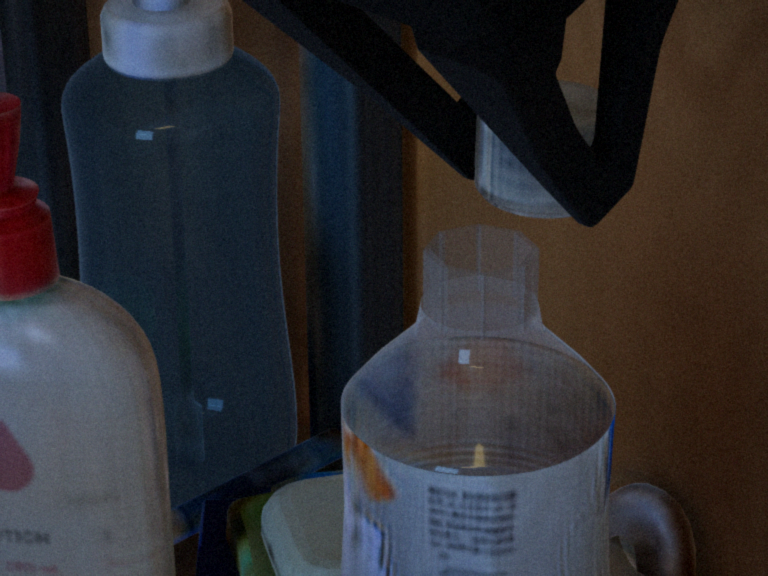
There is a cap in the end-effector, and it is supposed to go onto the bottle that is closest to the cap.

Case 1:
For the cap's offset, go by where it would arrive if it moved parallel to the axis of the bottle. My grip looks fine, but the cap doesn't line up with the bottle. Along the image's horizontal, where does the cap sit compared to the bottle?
To the right of it.
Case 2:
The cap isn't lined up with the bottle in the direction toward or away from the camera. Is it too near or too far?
Too near
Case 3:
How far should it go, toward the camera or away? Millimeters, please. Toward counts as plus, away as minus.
-3.1 mm
